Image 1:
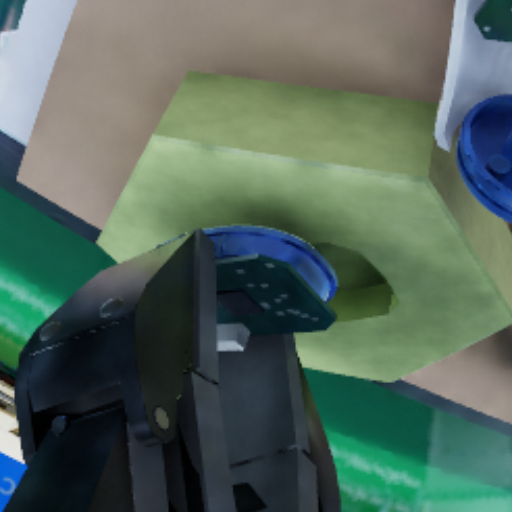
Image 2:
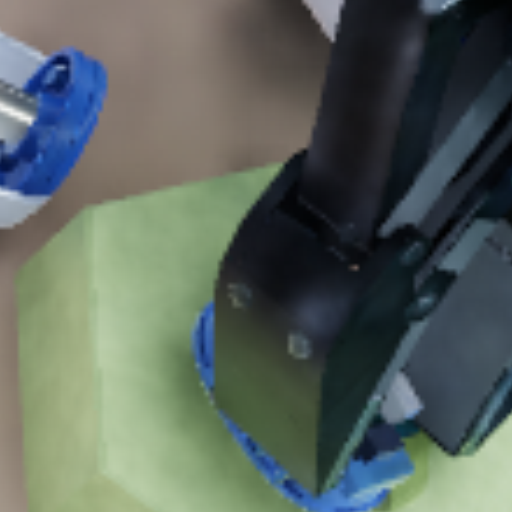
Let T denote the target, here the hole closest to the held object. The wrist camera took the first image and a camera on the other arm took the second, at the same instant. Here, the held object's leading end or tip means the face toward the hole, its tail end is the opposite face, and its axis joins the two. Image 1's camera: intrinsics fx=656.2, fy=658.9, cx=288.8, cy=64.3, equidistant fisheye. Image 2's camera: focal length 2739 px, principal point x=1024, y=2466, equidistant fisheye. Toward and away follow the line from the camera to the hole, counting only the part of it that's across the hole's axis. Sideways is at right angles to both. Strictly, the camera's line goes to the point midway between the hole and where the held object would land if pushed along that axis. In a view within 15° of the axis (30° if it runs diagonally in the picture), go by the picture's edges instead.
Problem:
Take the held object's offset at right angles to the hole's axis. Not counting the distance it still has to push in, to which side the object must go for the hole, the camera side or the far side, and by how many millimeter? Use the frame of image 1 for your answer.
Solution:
To the far side, 11.6 mm.
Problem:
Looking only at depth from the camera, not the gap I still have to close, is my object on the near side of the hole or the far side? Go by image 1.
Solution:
It's on the near side.
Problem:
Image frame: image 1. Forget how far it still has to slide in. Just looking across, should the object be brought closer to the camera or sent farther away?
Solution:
farther away
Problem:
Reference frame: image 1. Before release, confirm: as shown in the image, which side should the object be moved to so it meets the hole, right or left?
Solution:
Right
